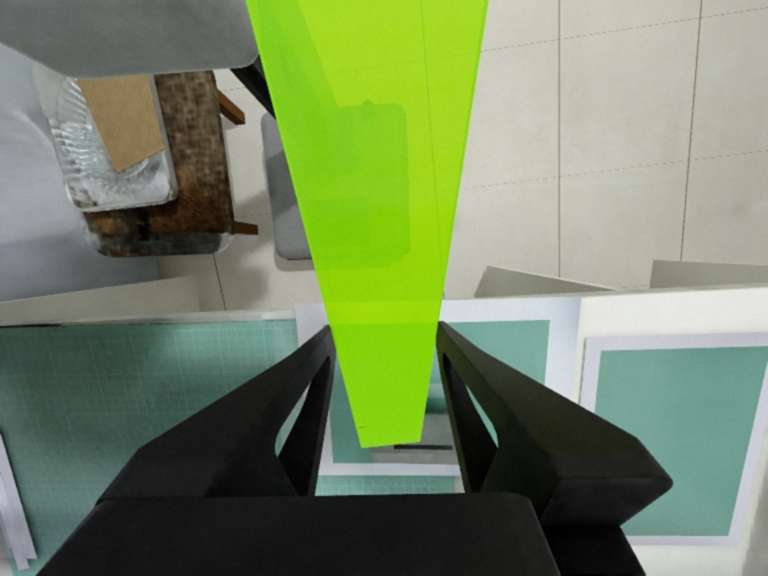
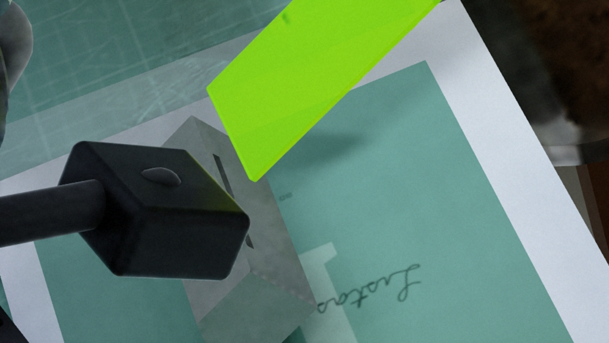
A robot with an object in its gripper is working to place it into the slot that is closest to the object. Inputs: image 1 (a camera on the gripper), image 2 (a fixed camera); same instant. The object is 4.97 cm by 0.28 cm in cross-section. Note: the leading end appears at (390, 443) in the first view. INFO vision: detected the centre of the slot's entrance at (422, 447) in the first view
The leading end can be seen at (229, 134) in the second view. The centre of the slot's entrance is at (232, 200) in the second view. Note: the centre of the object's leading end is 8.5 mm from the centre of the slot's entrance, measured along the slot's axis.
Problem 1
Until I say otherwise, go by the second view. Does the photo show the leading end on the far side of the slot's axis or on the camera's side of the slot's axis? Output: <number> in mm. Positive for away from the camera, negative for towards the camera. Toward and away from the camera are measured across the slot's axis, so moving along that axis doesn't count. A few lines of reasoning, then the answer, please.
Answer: The second view: leading end at (229, 134), slot at (232, 200)
The first view: leading end at (390, 443), slot at (422, 447)
Let g be the gap along the axis, d the offset away from the second view's camera, and s the offset to the right in the second view
s ≈ -17.0 mm
In the second view it looks 15.7 mm out along the axis: 0.93 g + 0.36 d = 15.7
In the first view it looks -26.2 mm across the axis (right is positive): -0.94 d + 0.35 s = -26.2
Solving: g = 8.5 mm, d = 21.5 mm
Answer: 21.5
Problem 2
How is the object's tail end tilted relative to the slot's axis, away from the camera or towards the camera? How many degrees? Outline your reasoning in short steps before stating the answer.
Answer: If it were straight, the object would be seen about 70° from end-on
It's seen about 70° from end-on
Its tail end leans 70 - 70 = 0°
Answer: 0°
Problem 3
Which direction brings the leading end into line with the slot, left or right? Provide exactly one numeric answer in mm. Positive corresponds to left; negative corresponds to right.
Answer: -17.0
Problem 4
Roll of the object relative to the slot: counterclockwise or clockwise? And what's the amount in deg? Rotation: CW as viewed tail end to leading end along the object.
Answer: Counterclockwise, 6°
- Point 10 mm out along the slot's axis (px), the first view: (423, 443)
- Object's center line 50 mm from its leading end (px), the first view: (389, 417)
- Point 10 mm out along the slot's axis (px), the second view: (251, 181)
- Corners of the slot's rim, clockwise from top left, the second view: (212, 152), (219, 156), (254, 249), (247, 245)
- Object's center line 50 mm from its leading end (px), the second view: (325, 39)
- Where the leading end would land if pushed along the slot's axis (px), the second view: (213, 150)
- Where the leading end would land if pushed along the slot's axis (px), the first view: (390, 446)
